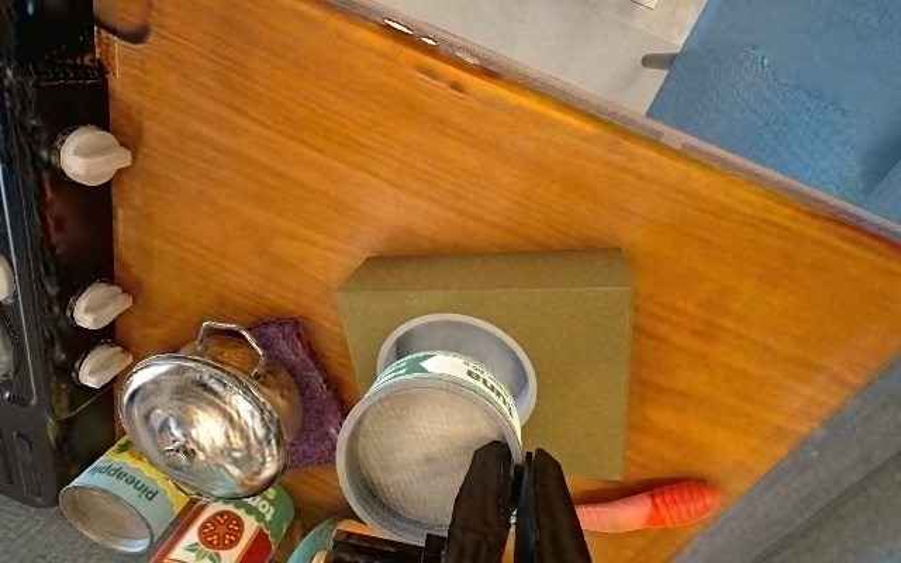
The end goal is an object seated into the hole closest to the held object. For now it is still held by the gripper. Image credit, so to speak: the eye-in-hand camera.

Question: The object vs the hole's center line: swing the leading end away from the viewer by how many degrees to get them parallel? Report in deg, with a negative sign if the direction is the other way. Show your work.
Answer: If it were straight, the object would be seen about 45° from end-on
It's seen about 29° from end-on
Its back end leans 45 - 29 = 16° toward the viewer, so its leading end points away from the viewer
So: -16

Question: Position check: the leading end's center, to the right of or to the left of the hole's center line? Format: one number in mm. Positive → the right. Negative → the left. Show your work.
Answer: Leading end at (440, 424), hole at (454, 384)
Gap along the axis ≈ 25.9 mm
Pushed straight in, it lands at (453, 384)
Its miss has a component of 0.9 px to the left
Scale that way ≈ 2.18 px/mm
Offset = 0.9 / 2.18 = 0.4 mm
So: -0.4

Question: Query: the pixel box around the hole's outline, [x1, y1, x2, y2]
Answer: [383, 320, 529, 440]

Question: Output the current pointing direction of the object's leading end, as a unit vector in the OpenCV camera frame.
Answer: [0.13, -0.18, 0.97]

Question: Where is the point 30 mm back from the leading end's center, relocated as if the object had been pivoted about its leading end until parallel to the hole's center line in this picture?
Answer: (421, 485)

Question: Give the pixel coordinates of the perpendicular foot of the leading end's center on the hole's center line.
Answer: (441, 424)
